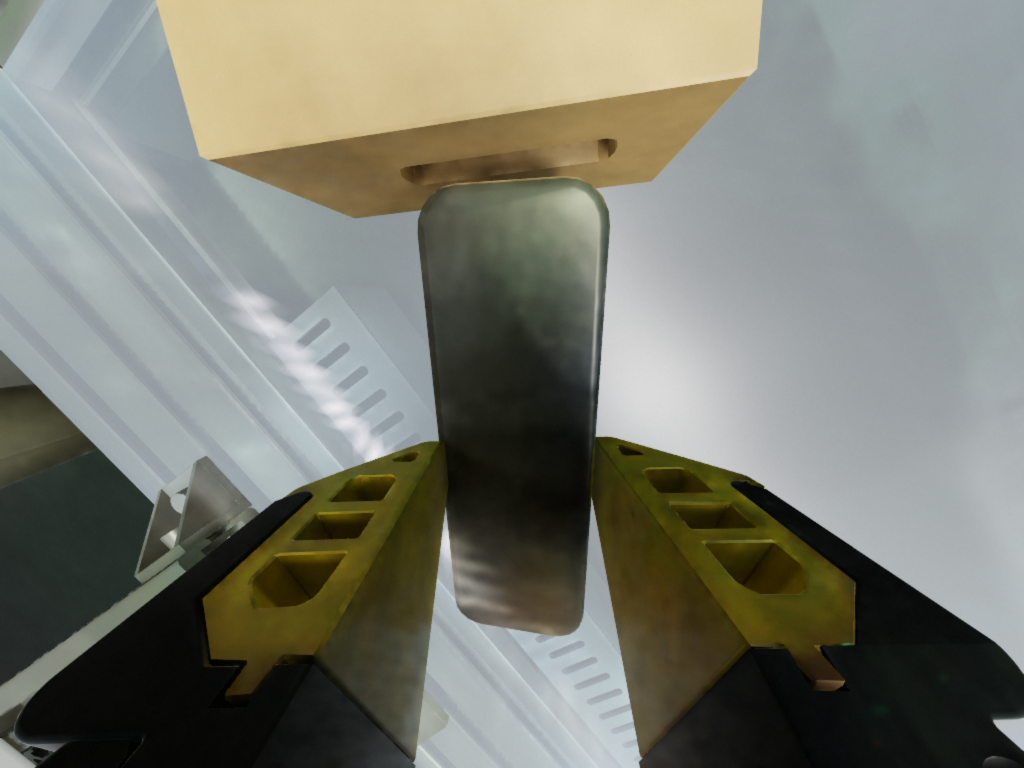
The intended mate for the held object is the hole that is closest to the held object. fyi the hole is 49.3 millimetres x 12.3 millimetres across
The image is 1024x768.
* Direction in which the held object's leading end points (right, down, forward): [-0.02, -0.94, -0.33]

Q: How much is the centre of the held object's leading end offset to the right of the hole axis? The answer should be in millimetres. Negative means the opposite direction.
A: 0

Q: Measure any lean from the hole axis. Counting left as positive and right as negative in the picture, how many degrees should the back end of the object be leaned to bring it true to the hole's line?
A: -4°

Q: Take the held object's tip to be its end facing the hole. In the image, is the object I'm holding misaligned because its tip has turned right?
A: Yes

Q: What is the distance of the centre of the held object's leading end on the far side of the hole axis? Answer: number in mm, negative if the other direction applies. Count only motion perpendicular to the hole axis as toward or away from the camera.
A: -5

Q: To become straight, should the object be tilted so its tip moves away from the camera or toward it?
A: It should be tilted so its tip moves away from the camera.

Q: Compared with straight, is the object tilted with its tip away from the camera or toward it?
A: It's tilted with its tip toward the camera.
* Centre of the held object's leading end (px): (508, 180)
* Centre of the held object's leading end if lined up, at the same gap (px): (508, 188)
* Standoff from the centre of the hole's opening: 5 mm

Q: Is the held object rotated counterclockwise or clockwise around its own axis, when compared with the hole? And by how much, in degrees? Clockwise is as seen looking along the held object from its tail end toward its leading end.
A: Counterclockwise, 5 degrees

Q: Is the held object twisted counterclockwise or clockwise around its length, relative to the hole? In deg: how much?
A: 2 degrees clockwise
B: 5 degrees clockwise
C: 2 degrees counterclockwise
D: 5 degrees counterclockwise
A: D
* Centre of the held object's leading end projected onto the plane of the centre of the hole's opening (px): (506, 154)

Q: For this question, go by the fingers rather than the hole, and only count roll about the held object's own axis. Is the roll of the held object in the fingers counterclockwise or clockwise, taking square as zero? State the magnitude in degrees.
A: Counterclockwise, 11 degrees
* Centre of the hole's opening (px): (506, 164)
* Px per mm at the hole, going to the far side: 1.7
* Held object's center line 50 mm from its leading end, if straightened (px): (526, 399)
